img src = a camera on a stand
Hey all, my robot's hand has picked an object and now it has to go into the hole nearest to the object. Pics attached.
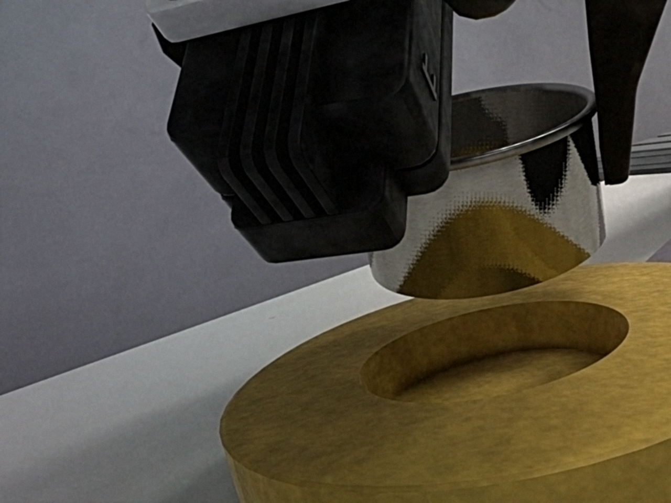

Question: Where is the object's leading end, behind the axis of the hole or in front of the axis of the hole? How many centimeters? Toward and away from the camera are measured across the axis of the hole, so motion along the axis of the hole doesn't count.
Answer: Behind, 3.03 cm
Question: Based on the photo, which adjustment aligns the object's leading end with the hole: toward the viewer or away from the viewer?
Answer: Toward
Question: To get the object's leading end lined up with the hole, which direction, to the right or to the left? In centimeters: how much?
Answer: Left, 0.50 cm
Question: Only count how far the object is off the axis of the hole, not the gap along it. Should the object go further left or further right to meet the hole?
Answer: left
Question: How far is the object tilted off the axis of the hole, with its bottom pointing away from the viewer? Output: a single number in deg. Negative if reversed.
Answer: +11
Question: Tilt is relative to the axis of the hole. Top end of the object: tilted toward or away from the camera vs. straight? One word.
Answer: toward
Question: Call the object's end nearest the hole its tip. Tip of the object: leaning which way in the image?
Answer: Left
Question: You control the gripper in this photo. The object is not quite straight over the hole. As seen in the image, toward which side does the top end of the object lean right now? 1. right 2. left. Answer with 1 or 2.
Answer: 1
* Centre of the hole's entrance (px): x=488, y=345
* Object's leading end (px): x=484, y=243
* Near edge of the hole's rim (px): x=498, y=395
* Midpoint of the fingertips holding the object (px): x=476, y=192
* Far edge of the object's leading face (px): x=474, y=205
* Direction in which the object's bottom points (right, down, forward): [0.24, 0.90, 0.35]
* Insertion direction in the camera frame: [0.25, 0.95, 0.16]
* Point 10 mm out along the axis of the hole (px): x=479, y=307
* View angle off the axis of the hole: 72°
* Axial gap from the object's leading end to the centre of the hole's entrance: 1.93 cm
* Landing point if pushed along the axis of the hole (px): x=499, y=308
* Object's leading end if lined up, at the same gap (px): x=471, y=271
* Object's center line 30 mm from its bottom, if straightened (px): x=460, y=139
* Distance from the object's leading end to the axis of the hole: 3.07 cm
